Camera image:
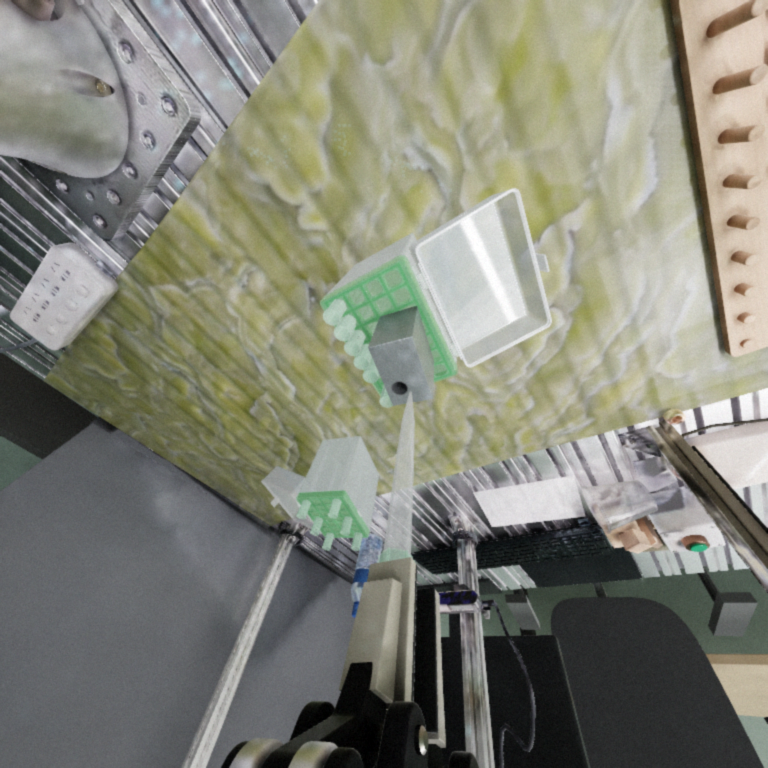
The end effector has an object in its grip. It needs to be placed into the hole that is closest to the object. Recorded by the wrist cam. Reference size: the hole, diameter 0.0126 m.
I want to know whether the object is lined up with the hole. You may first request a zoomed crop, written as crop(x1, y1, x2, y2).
crop(360, 360, 460, 460)
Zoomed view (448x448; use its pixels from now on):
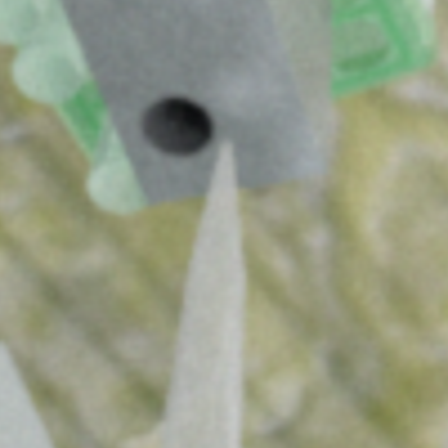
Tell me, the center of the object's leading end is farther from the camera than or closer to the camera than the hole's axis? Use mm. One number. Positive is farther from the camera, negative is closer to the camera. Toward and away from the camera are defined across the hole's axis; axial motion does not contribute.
-5
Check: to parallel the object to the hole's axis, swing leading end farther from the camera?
no
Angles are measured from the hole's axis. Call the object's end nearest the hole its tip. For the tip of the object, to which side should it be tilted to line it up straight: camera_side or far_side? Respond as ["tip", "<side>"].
["tip", "camera_side"]
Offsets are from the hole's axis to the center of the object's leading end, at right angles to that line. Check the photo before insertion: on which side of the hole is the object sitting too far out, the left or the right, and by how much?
The right, 9 mm
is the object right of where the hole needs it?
yes
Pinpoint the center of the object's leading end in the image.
(226, 145)
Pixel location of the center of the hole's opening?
(177, 127)
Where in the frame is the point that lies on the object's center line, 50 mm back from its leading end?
(211, 333)
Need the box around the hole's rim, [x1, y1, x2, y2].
[142, 98, 212, 155]
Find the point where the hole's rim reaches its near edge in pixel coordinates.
(181, 99)
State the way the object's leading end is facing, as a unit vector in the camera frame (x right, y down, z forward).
[0.12, -0.50, 0.86]
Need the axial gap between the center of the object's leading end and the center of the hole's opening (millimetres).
10 mm
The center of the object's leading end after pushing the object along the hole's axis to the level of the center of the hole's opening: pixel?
(231, 111)
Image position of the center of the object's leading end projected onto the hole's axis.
(171, 161)
